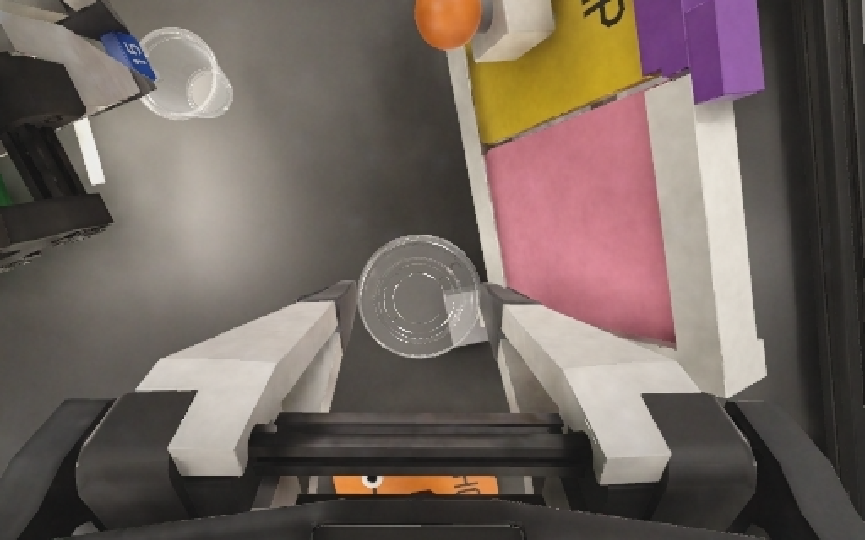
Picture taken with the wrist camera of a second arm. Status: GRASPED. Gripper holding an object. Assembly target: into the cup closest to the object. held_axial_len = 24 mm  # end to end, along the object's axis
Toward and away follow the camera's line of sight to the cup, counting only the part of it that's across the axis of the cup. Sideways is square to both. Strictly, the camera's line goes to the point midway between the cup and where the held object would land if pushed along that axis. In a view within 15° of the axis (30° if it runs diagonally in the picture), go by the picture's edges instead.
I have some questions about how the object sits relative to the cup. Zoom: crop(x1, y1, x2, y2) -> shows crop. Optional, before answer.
crop(70, 0, 260, 190)
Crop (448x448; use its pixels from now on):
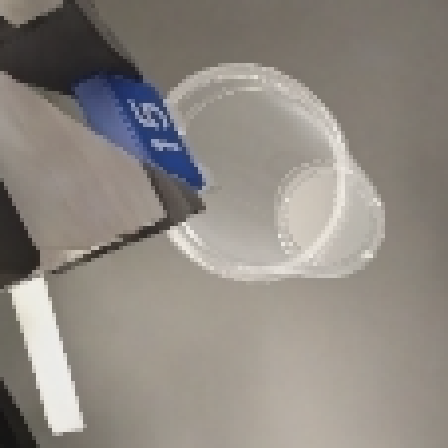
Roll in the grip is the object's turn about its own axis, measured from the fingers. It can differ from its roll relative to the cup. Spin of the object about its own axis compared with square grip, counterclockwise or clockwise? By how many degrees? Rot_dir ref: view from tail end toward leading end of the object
1 degree counterclockwise
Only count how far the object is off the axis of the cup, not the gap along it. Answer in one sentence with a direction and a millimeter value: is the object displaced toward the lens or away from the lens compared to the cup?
It is displaced 7.7 mm away from the lens.
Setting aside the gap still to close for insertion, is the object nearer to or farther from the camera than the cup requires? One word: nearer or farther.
farther
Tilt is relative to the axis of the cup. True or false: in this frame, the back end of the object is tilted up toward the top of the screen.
False
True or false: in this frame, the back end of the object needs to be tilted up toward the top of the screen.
True
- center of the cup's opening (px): (245, 173)
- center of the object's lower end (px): (201, 151)
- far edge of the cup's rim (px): (162, 127)
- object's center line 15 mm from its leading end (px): (148, 140)
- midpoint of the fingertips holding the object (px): (158, 143)
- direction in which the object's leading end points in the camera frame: [0.08, -0.31, 0.95]
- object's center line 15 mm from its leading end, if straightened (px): (152, 124)
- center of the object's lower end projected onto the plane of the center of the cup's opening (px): (211, 156)
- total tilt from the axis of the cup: 12 degrees
